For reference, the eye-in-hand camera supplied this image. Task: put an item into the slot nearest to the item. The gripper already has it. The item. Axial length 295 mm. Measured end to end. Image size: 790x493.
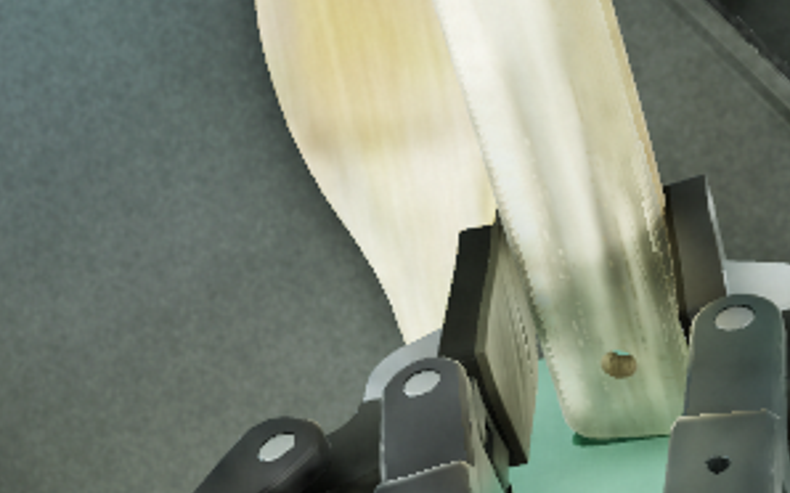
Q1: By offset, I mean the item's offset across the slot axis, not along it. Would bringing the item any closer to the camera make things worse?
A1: Yes

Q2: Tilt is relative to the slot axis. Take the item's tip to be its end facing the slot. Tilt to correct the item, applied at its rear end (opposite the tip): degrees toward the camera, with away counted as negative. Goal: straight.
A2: -13.8°

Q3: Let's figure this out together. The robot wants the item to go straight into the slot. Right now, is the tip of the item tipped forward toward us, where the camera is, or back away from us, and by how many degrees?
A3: Back away from us, 13.8 degrees.

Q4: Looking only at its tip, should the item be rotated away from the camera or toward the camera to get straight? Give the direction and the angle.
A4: Toward the camera, 13.8°
